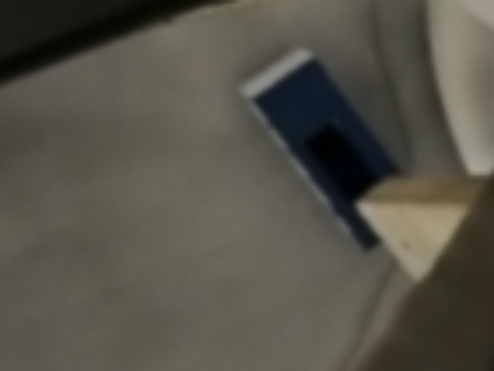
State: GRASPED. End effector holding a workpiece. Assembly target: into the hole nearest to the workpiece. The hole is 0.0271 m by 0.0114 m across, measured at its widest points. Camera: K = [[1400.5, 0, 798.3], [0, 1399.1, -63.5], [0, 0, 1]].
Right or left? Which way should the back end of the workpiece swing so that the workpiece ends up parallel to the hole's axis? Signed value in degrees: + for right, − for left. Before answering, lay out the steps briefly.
Leading end at (401, 232)
30 mm back along its center line: (437, 231)
If it were straight, that would be at (427, 256)
The difference has a component of 9.6 px right
At about 5.01 px/mm, that's 9.6 / 5.01 = 1.9 mm
Its back end leans asin(1.9 / 30) = 4° that way, so its leading end points left
Final answer: -4

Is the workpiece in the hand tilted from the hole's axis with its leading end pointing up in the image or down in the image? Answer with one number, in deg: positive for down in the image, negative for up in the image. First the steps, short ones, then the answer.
Leading end at (401, 232)
30 mm back along its center line: (437, 231)
If it were straight, that would be at (427, 256)
The difference has a component of 24.0 px up in the image
At about 4.94 px/mm, that's 24.0 / 4.94 = 4.9 mm
Its back end leans asin(4.9 / 30) = 9° that way, so its leading end points down in the image
Final answer: 9

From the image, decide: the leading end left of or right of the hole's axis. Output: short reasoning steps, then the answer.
Leading end at (401, 232), hole at (346, 166)
Gap along the axis ≈ 122.0 mm
Pushed straight in, it lands at (327, 163)
Its miss has a component of 18.8 px left
Scale that way ≈ 3.47 px/mm
Offset = 18.8 / 3.47 = 5.4 mm
Final answer: left
